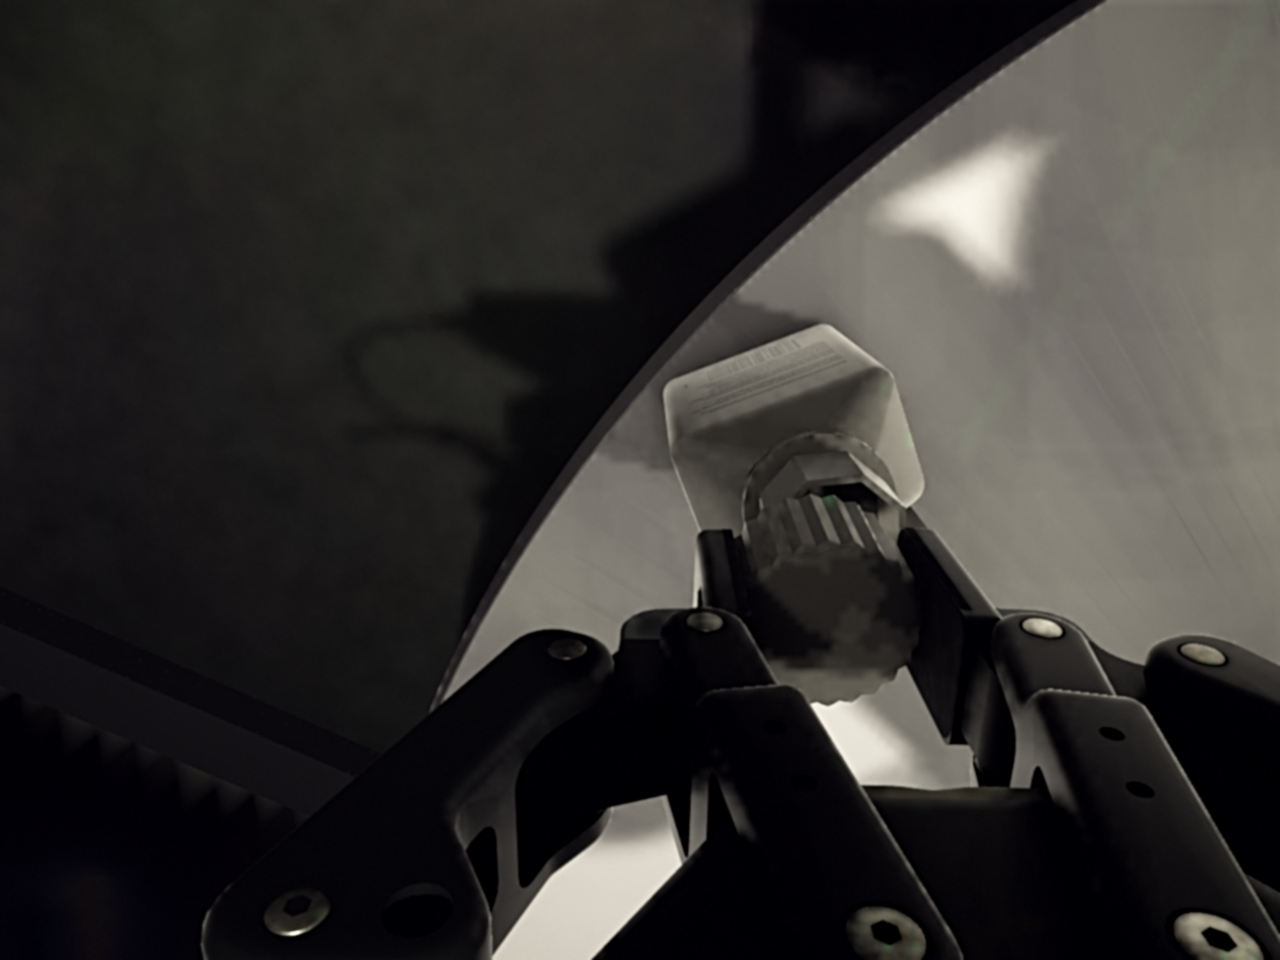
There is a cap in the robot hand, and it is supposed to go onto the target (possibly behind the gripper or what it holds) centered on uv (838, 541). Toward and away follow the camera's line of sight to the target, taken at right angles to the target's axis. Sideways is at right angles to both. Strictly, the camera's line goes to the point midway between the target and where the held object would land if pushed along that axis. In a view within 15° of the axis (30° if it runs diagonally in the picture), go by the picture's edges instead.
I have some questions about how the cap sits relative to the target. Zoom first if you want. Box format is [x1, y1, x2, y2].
[620, 410, 1020, 810]
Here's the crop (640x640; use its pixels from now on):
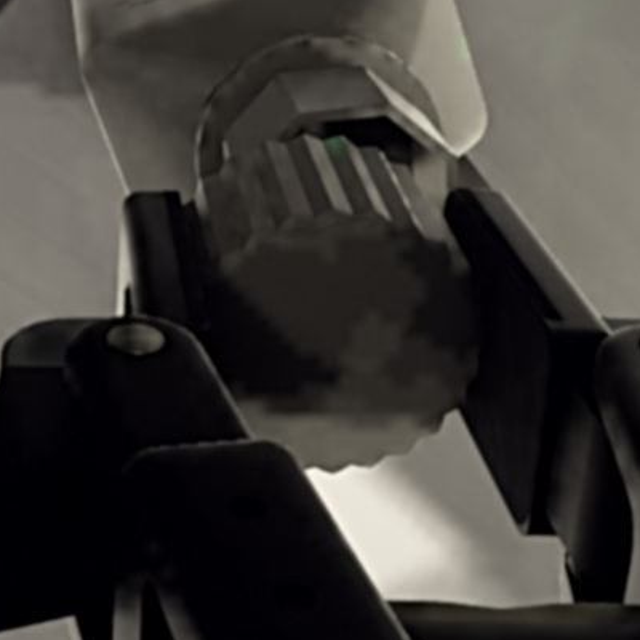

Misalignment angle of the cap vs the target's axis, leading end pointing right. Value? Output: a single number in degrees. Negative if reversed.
2

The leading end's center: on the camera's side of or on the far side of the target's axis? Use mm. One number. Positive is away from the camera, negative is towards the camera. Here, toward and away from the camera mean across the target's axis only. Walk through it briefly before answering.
Leading end at (303, 264), target at (350, 210)
Gap along the axis ≈ 5.4 mm
Pushed straight on, it lands at (295, 245)
Its miss has a component of 8.4 px away from the camera
Scale that way ≈ 7.65 px/mm
Offset = 8.4 / 7.65 = 1.1 mm
So: 1.1

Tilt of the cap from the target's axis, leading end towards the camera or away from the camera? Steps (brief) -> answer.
If it were straight, the cap would be seen about 26° from end-on
It's seen about 30° from end-on
Its rear end leans 30 - 26 = 4° away from the camera, so its leading end points towards the camera
So: towards

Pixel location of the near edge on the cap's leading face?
(244, 148)

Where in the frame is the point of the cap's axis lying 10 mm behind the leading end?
(319, 307)
